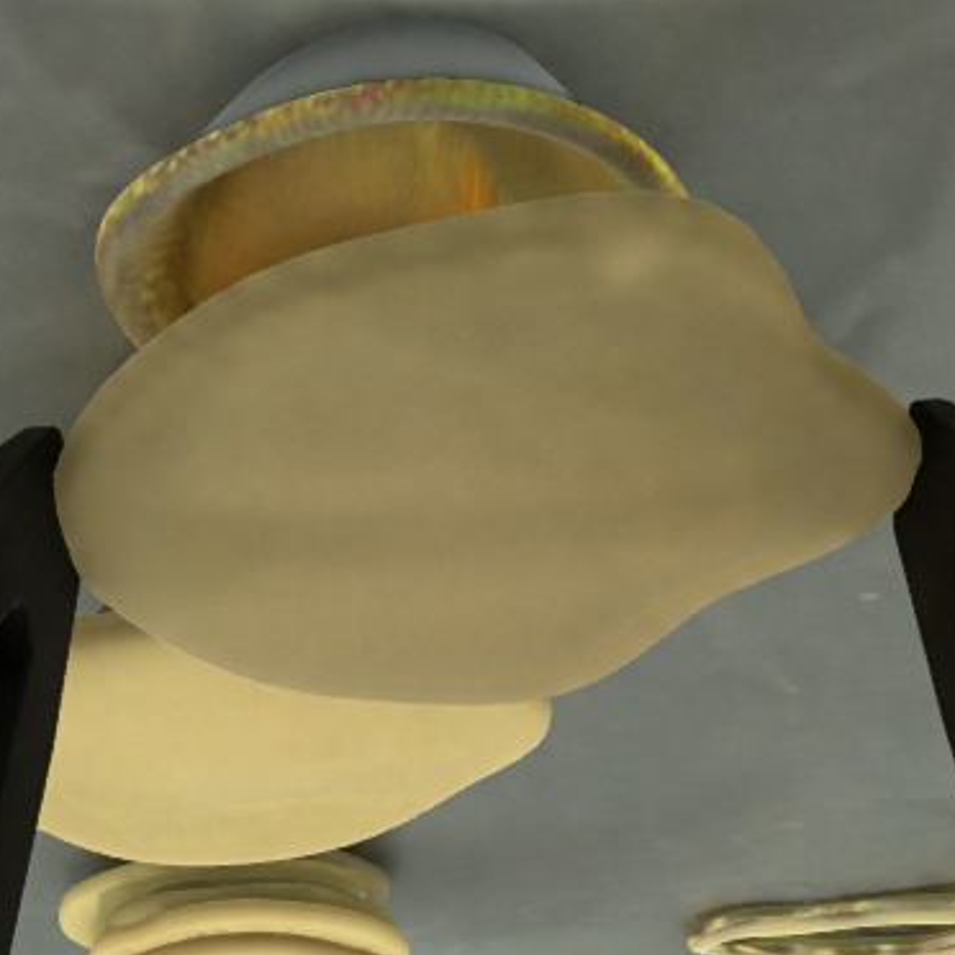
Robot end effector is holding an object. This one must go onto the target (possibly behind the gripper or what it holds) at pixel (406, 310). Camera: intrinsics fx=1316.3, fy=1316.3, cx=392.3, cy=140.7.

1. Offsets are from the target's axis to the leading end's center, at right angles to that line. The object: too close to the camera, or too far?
Too far

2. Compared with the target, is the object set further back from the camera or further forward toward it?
Further back

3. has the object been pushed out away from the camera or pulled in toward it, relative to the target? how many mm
pushed out away from the camera, 4.6 mm

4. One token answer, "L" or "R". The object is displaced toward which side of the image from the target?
R
